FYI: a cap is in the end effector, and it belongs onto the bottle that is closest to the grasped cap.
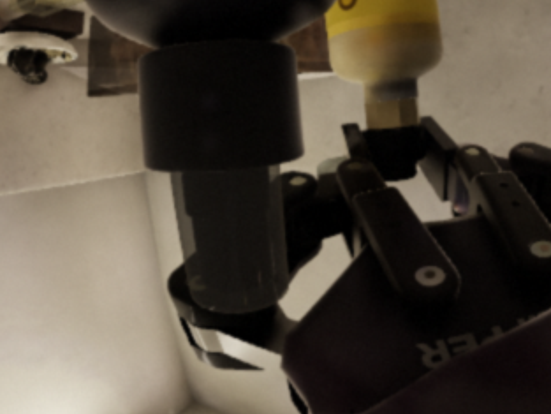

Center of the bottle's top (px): (394, 125)
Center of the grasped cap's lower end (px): (390, 127)
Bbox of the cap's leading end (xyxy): [356, 124, 423, 131]
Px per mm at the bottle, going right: 2.5
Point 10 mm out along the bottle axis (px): (396, 150)
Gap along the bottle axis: 0.0008 m
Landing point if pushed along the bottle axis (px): (389, 126)
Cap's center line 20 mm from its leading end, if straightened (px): (394, 176)
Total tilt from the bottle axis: 0.7 degrees
